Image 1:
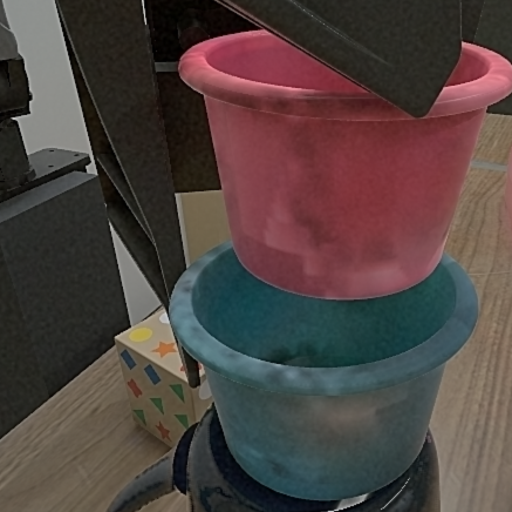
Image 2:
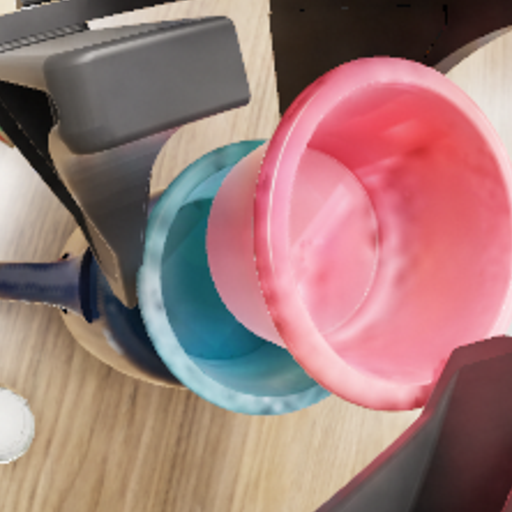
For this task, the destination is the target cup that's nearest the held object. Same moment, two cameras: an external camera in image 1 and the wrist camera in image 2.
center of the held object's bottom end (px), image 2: (299, 242)
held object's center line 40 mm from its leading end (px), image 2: (401, 233)
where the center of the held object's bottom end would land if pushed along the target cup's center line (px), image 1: (336, 267)
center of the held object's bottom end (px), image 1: (336, 243)
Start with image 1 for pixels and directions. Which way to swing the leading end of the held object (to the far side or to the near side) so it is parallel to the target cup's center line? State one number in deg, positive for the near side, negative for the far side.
2
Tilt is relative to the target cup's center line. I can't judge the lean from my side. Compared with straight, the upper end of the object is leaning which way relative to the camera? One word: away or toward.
toward
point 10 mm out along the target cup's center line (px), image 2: (296, 276)
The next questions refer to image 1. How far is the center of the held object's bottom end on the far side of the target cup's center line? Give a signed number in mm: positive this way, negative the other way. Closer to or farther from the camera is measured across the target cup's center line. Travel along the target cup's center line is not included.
8.3
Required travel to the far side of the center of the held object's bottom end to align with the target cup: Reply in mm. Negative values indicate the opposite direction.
-8.3
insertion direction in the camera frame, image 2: [-0.44, 0.17, 0.88]
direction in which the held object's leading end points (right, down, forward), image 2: [-0.48, 0.14, 0.87]
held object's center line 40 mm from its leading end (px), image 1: (345, 84)
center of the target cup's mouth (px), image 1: (322, 283)
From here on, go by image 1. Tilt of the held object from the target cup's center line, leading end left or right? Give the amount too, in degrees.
left, 2 deg
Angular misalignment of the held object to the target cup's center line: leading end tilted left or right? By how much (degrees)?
left, 2 deg
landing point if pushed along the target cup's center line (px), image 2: (286, 244)
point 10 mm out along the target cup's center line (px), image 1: (322, 248)
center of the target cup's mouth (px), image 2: (278, 276)
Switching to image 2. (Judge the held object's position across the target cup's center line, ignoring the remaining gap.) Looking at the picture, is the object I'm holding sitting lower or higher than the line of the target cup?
higher
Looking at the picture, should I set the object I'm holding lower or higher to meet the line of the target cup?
lower
